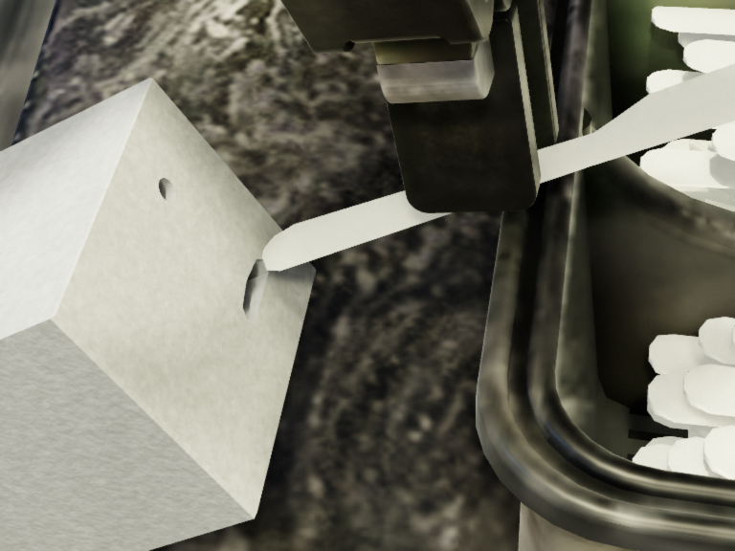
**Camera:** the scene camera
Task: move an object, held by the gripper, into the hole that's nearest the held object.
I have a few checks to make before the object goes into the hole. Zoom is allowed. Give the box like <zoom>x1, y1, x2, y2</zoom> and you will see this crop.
<zoom>180, 140, 410, 370</zoom>
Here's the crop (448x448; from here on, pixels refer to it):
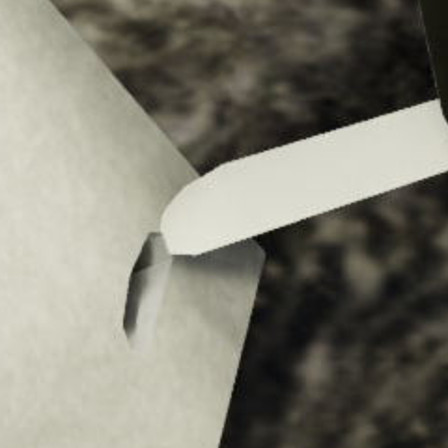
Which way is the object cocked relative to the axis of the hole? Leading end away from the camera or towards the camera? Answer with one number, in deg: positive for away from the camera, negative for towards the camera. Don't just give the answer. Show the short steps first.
If it were straight, the object would be seen about 59° from end-on
It's seen about 61° from end-on
Its rear end leans 61 - 59 = 2° away from the camera, so its leading end points towards the camera
Answer: -2
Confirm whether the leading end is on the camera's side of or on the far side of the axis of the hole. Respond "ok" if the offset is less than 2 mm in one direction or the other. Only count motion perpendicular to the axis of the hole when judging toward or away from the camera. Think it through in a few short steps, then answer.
Leading end at (165, 223), hole at (145, 288)
Gap along the axis ≈ 0.4 mm
Pushed straight in, it lands at (161, 224)
Its miss has a component of 38.5 px away from the camera
Scale that way ≈ 5.4 px/mm
Offset = 38.5 / 5.4 = 7.1 mm
Answer: far side
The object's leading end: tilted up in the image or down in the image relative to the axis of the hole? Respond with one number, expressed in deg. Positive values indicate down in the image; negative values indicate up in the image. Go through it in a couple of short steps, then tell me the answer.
Leading end at (165, 223)
30 mm back along its center line: (431, 133)
If it were straight, that would be at (420, 120)
The difference has a component of 15.5 px down in the image
At about 10.65 px/mm, that's 15.5 / 10.65 = 1.5 mm
Its rear end leans asin(1.5 / 30) = 3° that way, so its leading end points up in the image
Answer: -3
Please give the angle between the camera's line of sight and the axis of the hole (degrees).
58
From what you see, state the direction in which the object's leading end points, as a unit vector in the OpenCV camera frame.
[-0.86, 0.28, 0.43]
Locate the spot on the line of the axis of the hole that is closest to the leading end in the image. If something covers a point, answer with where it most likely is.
(149, 286)
